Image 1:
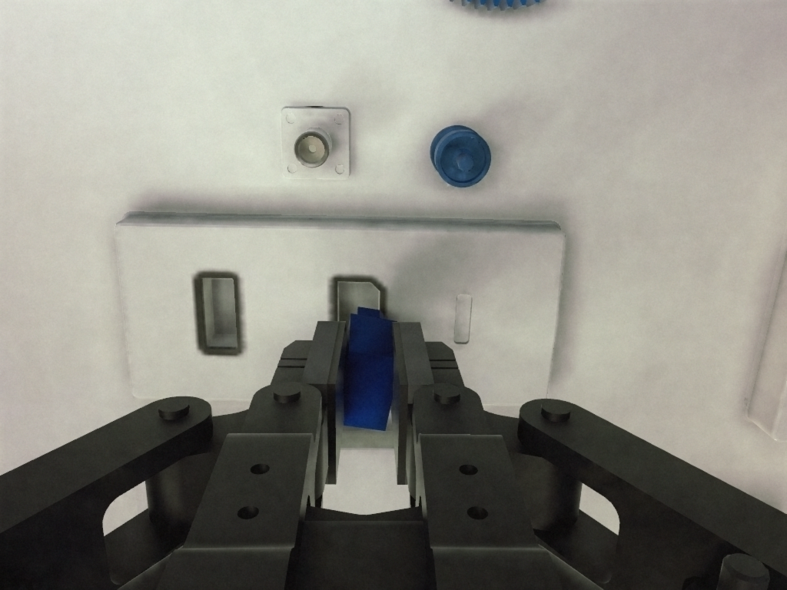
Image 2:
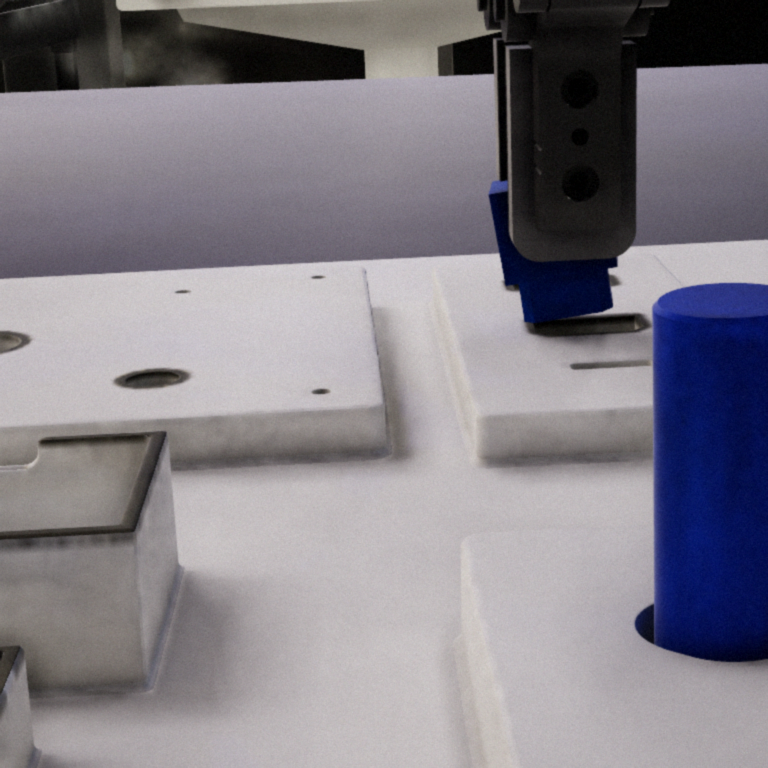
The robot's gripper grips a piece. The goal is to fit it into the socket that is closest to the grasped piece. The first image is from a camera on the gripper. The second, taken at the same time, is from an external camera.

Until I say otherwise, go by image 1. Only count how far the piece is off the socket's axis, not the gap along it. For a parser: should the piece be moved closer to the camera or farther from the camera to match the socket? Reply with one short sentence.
It should be moved closer to the camera.
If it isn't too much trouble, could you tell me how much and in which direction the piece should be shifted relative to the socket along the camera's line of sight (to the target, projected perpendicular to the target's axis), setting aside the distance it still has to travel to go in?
4 mm toward the camera
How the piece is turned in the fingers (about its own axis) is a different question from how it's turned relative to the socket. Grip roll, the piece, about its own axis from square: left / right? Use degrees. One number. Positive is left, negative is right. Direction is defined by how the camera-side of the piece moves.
-9
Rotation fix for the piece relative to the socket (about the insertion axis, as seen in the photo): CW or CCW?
CCW
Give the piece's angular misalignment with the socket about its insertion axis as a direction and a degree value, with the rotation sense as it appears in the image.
clockwise 9 deg
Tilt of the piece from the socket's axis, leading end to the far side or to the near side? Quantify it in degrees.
Near side, 9°
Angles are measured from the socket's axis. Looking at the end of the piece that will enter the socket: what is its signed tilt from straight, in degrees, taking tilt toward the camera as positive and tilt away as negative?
9°
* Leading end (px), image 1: [367, 335]
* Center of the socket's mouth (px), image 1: [358, 317]
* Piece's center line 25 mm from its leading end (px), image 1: [367, 390]
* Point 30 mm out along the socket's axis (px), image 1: [355, 364]
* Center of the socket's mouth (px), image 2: [587, 325]
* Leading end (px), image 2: [568, 312]
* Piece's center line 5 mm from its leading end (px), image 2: [564, 286]
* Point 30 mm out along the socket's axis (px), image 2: [585, 166]
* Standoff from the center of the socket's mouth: 3 mm
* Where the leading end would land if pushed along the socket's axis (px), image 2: [569, 329]
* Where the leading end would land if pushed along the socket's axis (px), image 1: [367, 331]
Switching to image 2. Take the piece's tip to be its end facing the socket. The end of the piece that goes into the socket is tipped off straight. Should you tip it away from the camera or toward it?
toward
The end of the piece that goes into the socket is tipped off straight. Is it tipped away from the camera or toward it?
away
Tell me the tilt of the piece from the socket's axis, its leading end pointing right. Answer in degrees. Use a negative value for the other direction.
+8
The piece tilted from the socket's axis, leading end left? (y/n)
No
